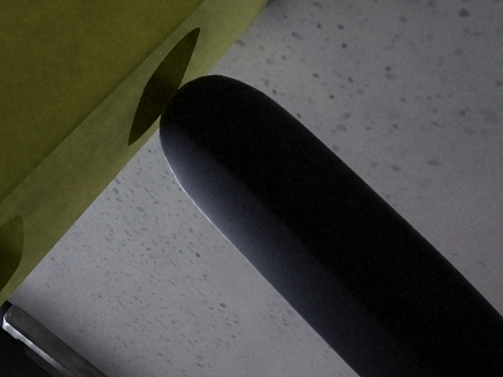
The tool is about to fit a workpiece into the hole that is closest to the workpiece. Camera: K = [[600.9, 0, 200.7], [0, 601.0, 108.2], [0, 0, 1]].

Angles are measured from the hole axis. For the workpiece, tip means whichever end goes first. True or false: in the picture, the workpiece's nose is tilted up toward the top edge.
True
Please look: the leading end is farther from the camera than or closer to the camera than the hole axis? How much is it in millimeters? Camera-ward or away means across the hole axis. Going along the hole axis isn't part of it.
Farther, 0.7 mm
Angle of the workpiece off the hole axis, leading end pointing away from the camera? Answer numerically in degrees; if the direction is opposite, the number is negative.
12
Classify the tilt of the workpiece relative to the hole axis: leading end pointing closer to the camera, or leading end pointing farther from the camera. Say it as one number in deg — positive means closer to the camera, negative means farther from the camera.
-12
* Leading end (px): [175, 96]
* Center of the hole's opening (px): [163, 88]
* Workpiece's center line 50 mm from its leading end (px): [351, 270]
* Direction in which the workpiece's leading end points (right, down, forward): [-0.68, -0.66, 0.33]
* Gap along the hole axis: 3.1 mm
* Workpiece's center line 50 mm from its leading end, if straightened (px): [374, 233]
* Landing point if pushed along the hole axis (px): [164, 88]
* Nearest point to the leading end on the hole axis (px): [174, 96]
